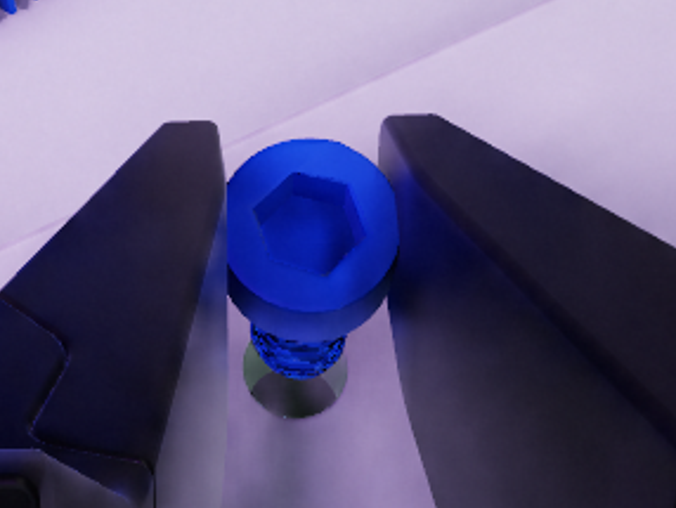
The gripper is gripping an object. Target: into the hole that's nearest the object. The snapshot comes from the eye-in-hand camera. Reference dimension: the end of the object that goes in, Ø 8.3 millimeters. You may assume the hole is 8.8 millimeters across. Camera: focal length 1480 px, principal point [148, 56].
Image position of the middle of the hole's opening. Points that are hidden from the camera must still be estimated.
[295, 366]
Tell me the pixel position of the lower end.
[298, 331]
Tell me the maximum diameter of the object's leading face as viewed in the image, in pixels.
97 px
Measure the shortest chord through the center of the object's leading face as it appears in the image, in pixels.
93 px
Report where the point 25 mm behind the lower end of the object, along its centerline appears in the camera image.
[303, 240]
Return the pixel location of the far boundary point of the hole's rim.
[297, 317]
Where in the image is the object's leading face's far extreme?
[300, 284]
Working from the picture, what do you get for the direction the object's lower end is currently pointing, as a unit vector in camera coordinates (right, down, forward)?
[0.07, 0.43, 0.90]
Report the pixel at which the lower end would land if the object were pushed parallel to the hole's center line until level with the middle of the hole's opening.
[297, 345]
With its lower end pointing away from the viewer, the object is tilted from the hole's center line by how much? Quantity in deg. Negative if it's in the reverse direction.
4
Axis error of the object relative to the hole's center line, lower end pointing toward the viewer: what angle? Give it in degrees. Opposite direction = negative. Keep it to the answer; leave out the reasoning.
-4
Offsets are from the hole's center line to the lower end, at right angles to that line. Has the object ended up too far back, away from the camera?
Yes
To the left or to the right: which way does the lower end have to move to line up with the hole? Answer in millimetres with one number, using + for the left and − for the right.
0.1
